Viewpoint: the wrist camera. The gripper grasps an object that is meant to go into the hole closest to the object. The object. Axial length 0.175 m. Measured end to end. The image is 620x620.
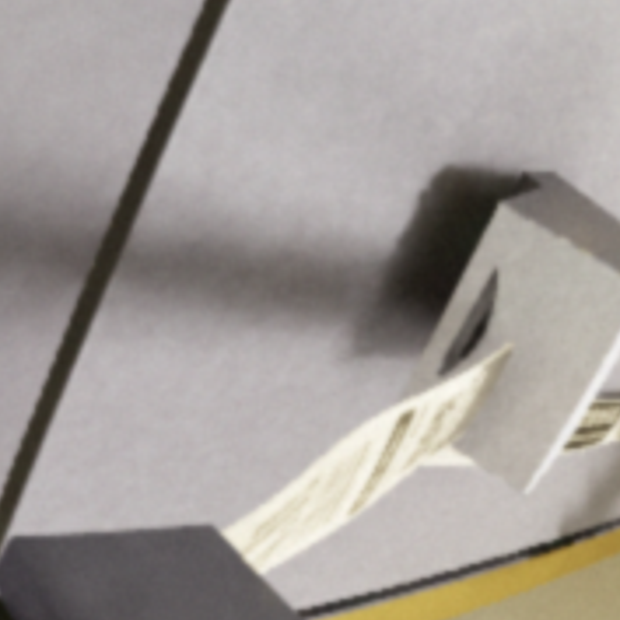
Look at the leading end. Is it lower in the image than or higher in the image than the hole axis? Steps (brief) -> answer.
Leading end at (490, 389), hole at (474, 327)
Gap along the axis ≈ 7.9 mm
Pushed straight in, it lands at (501, 380)
Its miss has a component of 49.6 px down in the image
Scale that way ≈ 4.07 px/mm
Offset = 49.6 / 4.07 = 12.2 mm
So: lower

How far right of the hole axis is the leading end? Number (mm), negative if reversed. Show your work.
Leading end at (490, 389), hole at (474, 327)
Gap along the axis ≈ 7.9 mm
Pushed straight in, it lands at (501, 380)
Its miss has a component of 29.4 px right
Scale that way ≈ 4.01 px/mm
Offset = 29.4 / 4.01 = 7.3 mm
So: +7.3

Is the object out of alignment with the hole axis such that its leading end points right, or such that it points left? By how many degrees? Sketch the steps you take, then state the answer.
Leading end at (490, 389)
50 mm back along its center line: (419, 442)
If it were straight, that would be at (404, 461)
The difference has a component of 13.4 px right
At about 5.04 px/mm, that's 13.4 / 5.04 = 2.7 mm
Its back end leans asin(2.7 / 50) = 3° that way, so its leading end points left
So: left, 3 degrees

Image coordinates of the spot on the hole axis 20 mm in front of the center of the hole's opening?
(444, 347)
